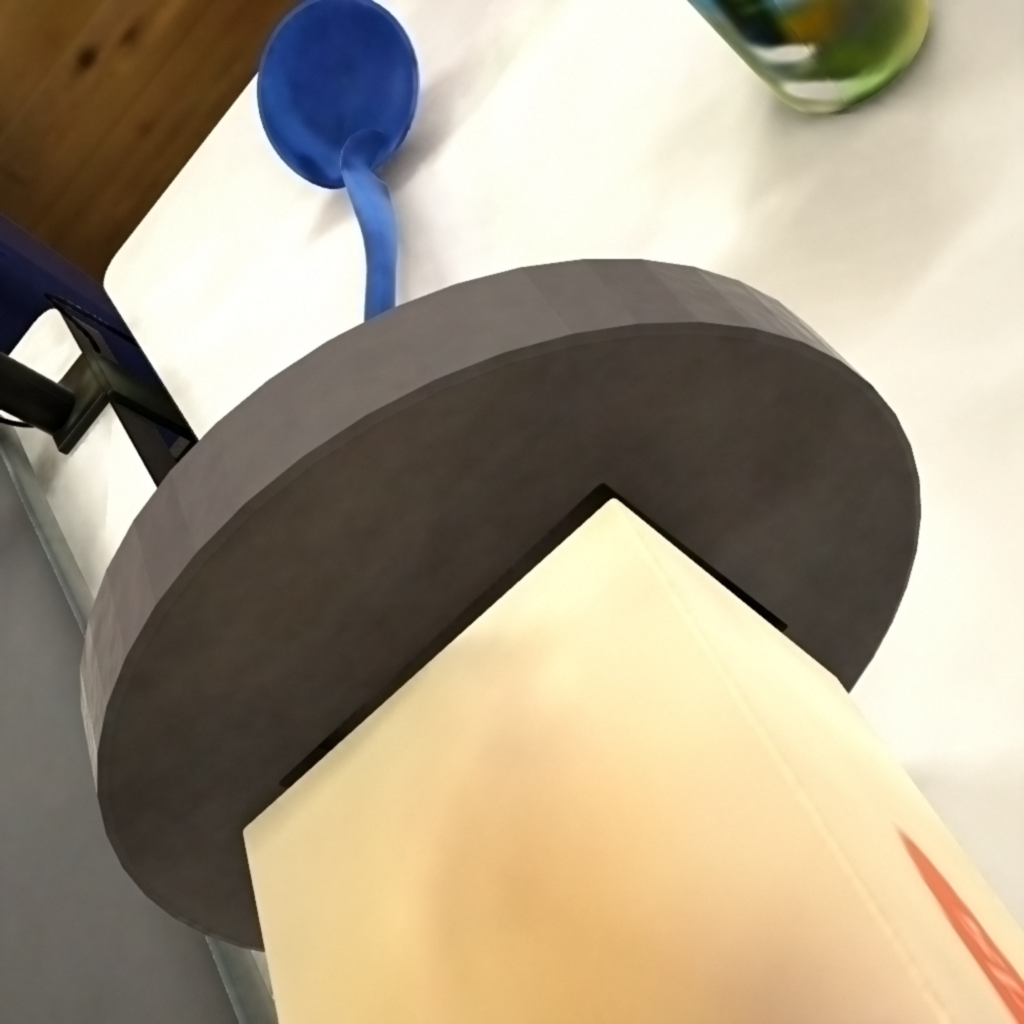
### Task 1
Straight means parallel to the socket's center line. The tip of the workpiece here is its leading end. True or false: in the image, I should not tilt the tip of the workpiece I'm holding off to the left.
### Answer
False

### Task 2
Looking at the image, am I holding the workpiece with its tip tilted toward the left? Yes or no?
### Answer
No

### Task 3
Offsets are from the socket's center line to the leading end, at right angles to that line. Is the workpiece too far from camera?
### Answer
No

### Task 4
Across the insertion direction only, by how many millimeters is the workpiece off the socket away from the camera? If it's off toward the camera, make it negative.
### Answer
-17.4 mm

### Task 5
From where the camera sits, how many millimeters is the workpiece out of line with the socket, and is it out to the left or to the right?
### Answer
2.5 mm, to the left

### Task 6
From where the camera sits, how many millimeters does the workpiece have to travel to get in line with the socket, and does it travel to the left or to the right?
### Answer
2.5 mm, to the right

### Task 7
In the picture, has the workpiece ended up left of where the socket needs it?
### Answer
Yes

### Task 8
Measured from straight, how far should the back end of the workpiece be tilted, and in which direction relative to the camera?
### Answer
4°, away from the camera

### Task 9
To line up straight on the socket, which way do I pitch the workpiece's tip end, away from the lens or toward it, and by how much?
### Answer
Toward the lens, 4°
